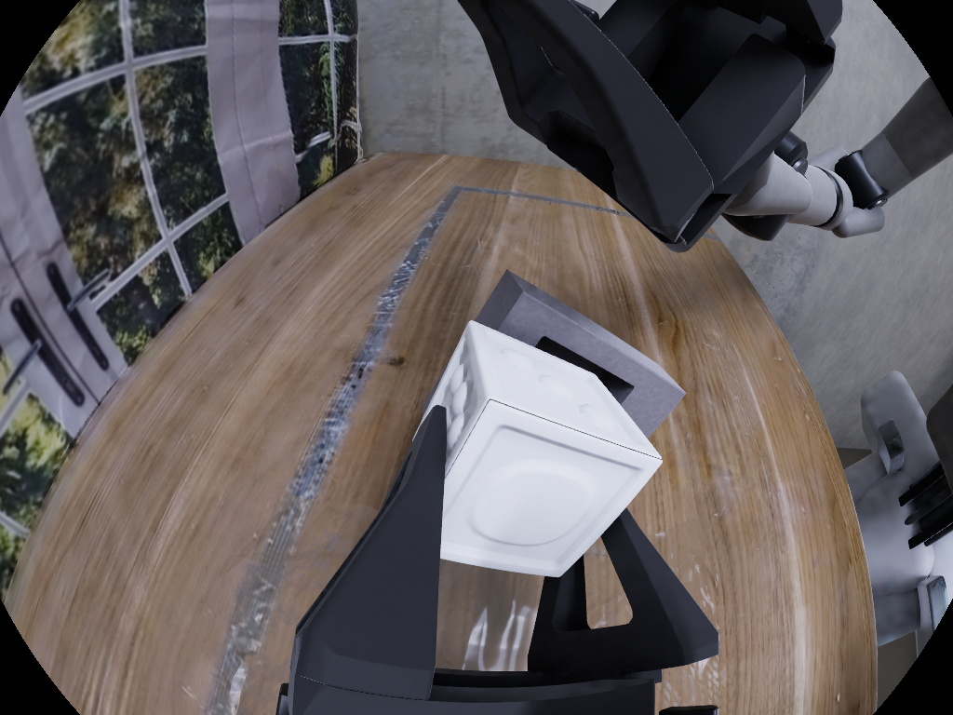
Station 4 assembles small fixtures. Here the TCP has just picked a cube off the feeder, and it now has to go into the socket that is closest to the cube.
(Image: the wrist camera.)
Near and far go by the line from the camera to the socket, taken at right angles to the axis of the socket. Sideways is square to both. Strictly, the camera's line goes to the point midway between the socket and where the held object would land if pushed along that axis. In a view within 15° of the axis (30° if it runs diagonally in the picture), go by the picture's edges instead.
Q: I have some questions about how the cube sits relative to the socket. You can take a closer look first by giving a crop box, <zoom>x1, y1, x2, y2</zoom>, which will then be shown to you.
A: <zoom>300, 190, 810, 700</zoom>
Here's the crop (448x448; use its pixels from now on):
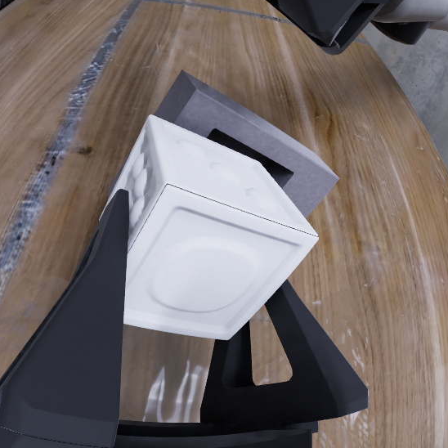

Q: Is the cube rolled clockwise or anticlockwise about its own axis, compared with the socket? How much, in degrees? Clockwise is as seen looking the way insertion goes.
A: anticlockwise, 5°

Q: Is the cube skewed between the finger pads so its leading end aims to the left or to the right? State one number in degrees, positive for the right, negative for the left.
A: 0

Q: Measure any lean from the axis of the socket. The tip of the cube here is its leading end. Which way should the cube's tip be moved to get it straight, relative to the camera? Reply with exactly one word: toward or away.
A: toward

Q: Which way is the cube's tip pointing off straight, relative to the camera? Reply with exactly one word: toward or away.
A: away

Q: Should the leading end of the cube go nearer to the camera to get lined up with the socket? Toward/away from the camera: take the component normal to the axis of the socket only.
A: no

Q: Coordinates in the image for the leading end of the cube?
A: [178, 191]

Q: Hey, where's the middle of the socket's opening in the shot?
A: [225, 195]

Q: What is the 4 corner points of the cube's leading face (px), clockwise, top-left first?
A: [149, 112], [260, 161], [201, 251], [98, 219]

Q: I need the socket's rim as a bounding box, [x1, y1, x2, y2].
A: [149, 127, 294, 246]

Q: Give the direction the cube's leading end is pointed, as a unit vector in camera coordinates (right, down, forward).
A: [-0.09, -0.40, 0.91]

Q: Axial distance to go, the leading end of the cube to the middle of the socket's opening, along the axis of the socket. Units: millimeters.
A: 9 mm

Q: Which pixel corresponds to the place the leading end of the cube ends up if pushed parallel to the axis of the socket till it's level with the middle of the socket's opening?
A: [175, 179]
